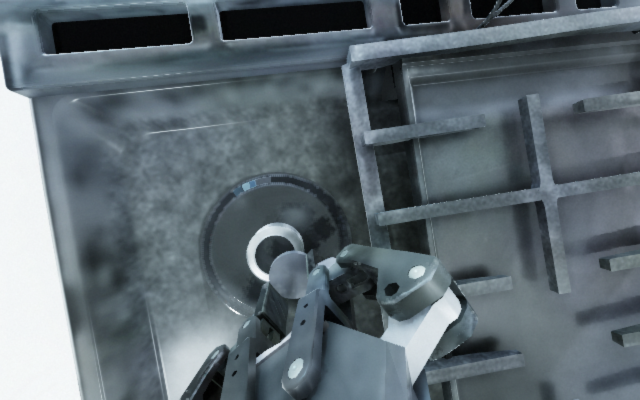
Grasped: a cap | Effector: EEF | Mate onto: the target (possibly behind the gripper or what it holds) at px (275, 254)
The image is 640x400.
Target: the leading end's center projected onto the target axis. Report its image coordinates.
[273, 258]
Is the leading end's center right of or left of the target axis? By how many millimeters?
right, 14.3 mm
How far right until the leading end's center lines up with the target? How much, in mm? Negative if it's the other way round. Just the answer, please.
-14.3
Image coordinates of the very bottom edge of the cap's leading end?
[293, 295]
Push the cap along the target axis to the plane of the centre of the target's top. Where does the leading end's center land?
[293, 268]
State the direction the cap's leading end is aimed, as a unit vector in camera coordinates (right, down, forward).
[-0.10, -0.15, 0.98]
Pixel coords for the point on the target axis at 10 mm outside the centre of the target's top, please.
[274, 257]
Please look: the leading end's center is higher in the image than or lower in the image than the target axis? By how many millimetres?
lower, 11.0 mm
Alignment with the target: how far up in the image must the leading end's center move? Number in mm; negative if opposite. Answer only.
11.0
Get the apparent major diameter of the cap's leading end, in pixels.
48 px
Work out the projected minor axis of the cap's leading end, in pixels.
45 px
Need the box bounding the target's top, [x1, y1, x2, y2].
[253, 234, 296, 276]
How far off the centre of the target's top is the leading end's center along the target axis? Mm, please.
Can't tell exactly from nearly end-on: about 0 to 16 mm. A side view would settle it.
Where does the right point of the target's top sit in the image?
[296, 254]
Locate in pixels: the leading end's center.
[293, 273]
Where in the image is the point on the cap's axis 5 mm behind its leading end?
[293, 276]
